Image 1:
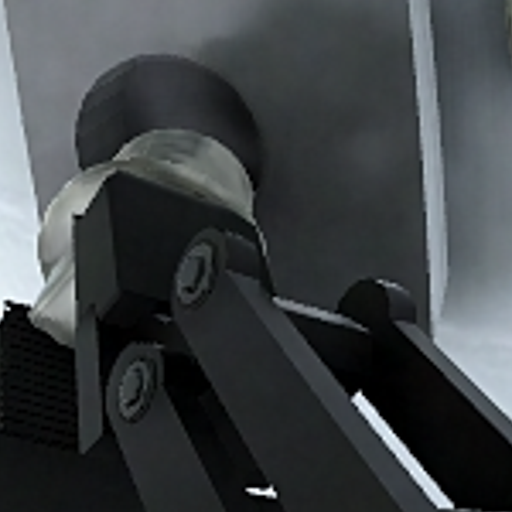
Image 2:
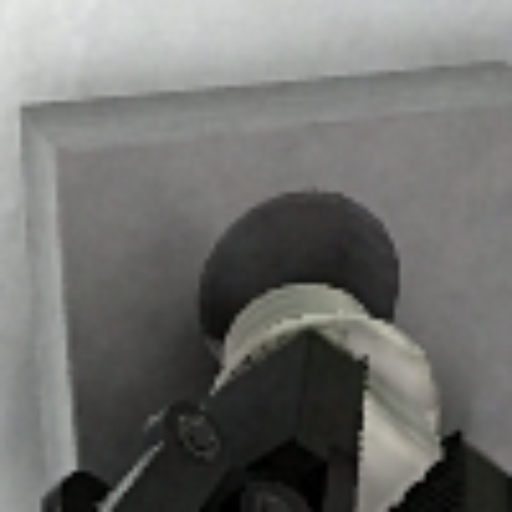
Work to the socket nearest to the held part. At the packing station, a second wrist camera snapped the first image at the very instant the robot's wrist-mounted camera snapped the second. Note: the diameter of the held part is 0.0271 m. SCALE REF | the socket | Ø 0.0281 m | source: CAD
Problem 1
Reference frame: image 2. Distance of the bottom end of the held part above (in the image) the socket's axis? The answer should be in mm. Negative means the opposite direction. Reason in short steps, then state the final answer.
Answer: Leading end at (299,348), socket at (301,292)
Gap along the axis ≈ 7.5 mm
Pushed straight in, it lands at (278,327)
Its miss has a component of 31.9 px down in the image
Scale that way ≈ 7.0 px/mm
Offset = 31.9 / 7.0 = 4.6 mm
Final answer: -4.6
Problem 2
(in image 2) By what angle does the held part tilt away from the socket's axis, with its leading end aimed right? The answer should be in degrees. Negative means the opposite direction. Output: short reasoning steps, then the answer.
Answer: Leading end at (299,348)
10 mm back along its center line: (313,387)
If it were straight, that would be at (328,377)
The difference has a component of 14.5 px left
At about 7.86 px/mm, that's 14.5 / 7.86 = 1.8 mm
Its rear end leans asin(1.8 / 10) = 10° that way, so its leading end points right
Final answer: 10
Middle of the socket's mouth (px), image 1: (165,151)
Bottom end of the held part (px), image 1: (180,190)
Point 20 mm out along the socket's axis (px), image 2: (361,347)
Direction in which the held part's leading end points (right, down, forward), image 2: [-0.20, -0.25, 0.95]
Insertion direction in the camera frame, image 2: [-0.38, -0.13, 0.92]
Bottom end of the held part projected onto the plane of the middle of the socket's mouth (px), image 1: (198,172)
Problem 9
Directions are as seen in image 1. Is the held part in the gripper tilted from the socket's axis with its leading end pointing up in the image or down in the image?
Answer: Up
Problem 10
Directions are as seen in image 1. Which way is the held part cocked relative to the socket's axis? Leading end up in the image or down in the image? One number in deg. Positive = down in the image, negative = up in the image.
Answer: -10
